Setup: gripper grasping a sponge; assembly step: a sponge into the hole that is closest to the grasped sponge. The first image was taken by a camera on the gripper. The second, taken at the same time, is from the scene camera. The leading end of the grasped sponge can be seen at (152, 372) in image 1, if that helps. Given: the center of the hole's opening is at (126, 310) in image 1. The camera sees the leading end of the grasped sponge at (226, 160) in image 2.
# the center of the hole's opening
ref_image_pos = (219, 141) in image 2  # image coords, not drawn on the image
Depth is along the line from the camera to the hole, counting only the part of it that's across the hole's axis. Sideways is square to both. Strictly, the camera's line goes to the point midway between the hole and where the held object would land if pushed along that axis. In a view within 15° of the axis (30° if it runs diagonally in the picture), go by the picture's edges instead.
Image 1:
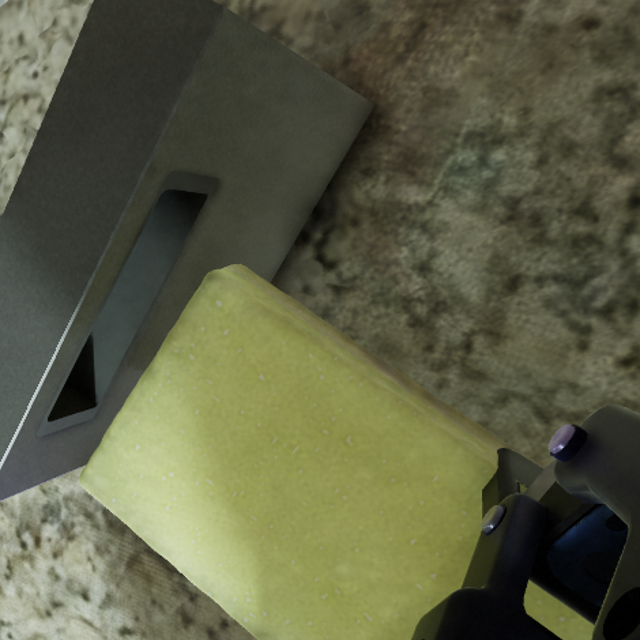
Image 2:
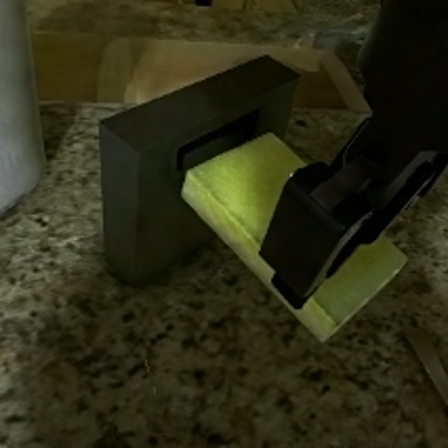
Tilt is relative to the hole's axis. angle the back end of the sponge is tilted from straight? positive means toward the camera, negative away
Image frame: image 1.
-8.6°

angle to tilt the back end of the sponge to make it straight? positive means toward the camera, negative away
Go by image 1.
+8.6°

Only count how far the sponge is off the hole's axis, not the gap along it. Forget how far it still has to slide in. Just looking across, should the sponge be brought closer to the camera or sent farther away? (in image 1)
closer

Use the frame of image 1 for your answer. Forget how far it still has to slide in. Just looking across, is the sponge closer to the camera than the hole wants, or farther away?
farther away

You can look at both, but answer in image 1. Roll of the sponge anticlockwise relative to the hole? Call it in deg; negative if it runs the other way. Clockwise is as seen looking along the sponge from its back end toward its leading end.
0.0
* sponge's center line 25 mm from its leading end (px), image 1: (230, 432)
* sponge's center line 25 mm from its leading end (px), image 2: (254, 188)
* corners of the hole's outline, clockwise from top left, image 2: (177, 148), (260, 107), (254, 136), (175, 179)
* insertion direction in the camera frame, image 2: [-0.76, -0.54, 0.35]
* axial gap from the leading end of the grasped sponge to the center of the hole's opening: 14.9 mm
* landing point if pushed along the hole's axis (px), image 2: (208, 147)
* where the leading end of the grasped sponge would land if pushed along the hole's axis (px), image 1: (111, 339)

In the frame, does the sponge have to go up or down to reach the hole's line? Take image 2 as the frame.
It has to go up in the frame.

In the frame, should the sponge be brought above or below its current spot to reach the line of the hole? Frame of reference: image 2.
Above
